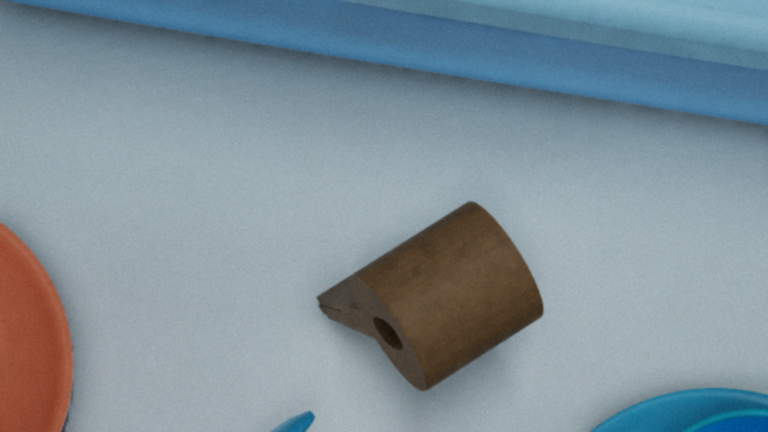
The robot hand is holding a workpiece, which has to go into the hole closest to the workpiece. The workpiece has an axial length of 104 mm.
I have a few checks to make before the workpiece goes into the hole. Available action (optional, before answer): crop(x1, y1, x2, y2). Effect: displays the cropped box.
crop(180, 202, 410, 432)
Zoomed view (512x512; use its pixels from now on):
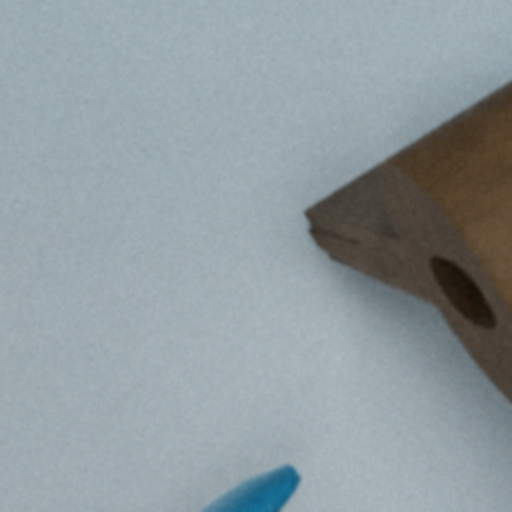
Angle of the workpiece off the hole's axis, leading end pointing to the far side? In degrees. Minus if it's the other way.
4
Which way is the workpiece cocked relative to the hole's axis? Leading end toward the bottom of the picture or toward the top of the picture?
Up
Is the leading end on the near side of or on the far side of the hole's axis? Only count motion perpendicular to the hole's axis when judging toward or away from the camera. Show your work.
Leading end at (293, 472), hole at (462, 292)
Gap along the axis ≈ 26.4 mm
Pushed straight in, it lands at (504, 338)
Its miss has a component of 10.5 px to the near side
Scale that way ≈ 1.92 px/mm
Offset = 10.5 / 1.92 = 5.5 mm
Final answer: Near side
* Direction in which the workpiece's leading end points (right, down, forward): [0.79, -0.54, 0.29]
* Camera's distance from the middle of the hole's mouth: 66.6 cm
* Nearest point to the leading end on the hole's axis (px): (253, 425)
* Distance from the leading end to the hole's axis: 8.4 mm
